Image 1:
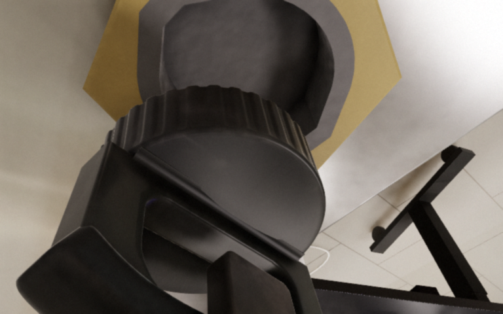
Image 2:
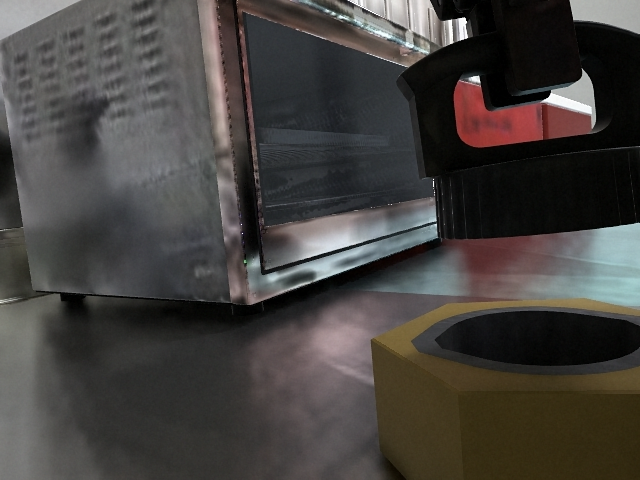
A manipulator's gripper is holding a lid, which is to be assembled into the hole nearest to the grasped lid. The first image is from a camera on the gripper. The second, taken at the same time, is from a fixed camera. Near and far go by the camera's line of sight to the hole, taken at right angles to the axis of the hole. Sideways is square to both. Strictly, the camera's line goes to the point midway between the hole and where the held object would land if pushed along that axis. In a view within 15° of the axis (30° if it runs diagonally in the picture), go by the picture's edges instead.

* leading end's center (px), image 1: (207, 177)
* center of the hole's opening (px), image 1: (248, 83)
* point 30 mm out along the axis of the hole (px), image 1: (258, 127)
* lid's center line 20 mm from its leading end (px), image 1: (210, 220)
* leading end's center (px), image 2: (539, 227)
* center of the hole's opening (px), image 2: (536, 333)
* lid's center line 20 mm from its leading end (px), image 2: (533, 169)
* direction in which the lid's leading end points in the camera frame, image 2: [0.12, 0.99, 0.04]
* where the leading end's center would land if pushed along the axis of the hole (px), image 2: (545, 350)
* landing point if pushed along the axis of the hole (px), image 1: (205, 105)
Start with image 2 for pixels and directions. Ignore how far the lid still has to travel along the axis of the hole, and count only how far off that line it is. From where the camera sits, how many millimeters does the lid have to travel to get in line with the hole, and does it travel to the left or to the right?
2.8 mm, to the left
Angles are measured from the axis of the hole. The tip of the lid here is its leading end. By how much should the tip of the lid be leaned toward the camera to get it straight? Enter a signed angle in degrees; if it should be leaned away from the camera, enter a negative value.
-2°
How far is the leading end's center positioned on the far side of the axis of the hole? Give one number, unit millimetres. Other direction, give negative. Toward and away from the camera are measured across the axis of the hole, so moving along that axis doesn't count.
-20.3
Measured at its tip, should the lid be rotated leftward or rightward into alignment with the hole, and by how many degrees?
Leftward, 3°
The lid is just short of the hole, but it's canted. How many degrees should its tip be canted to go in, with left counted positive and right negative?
+3°
